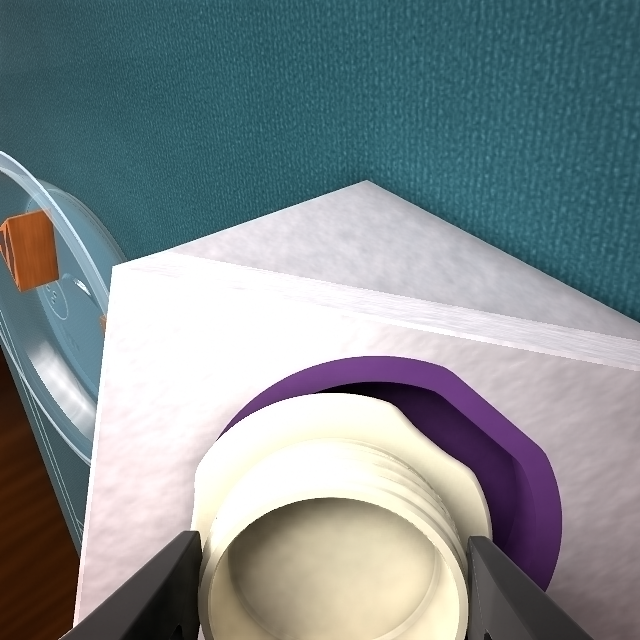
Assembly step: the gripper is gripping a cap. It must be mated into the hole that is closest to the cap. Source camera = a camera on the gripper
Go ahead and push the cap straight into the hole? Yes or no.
No. Shift the cap 8.6 mm to the right. Then slide it straight in.

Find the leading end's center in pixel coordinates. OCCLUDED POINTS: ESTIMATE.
(334,537)

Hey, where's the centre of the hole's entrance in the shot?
(375,532)

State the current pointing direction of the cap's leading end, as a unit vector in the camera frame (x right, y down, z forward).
[0.03, -0.20, 0.98]

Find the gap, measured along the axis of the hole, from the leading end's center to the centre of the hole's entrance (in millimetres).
1.5 mm

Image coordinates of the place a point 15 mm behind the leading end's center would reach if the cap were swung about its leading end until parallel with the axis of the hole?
(333,584)

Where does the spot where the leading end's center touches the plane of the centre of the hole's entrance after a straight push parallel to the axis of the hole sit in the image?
(334,533)

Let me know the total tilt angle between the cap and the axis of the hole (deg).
0°
